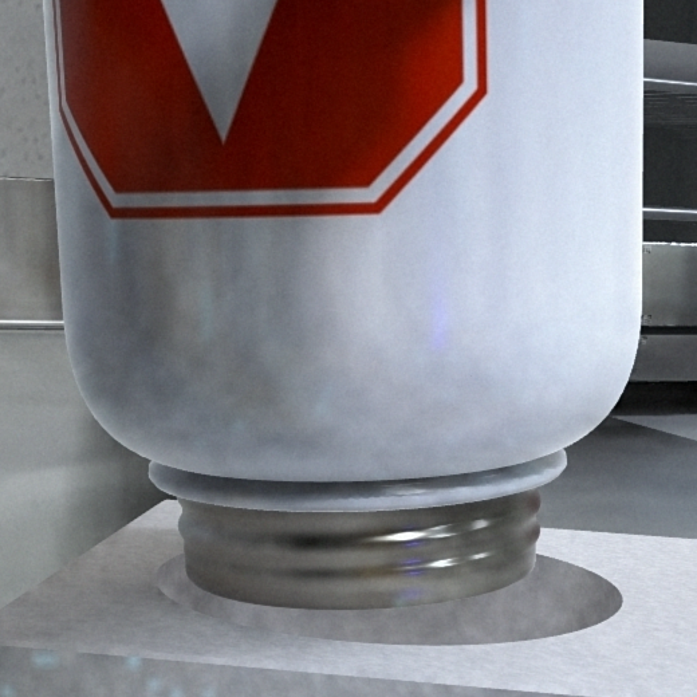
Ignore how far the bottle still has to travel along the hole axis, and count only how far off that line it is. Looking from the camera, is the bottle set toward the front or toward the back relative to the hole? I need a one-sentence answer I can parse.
It is set toward the front.

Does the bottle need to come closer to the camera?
No.

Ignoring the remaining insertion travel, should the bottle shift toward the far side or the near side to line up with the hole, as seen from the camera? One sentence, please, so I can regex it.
It should shift toward the far side.

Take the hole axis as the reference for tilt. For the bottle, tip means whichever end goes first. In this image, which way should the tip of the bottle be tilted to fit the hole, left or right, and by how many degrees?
Left, 4 degrees

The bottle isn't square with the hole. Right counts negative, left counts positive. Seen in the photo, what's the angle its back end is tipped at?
4°

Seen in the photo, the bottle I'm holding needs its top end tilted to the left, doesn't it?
No

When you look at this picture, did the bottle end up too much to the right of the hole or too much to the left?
left

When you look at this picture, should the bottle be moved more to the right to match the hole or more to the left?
right

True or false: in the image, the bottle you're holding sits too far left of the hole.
True
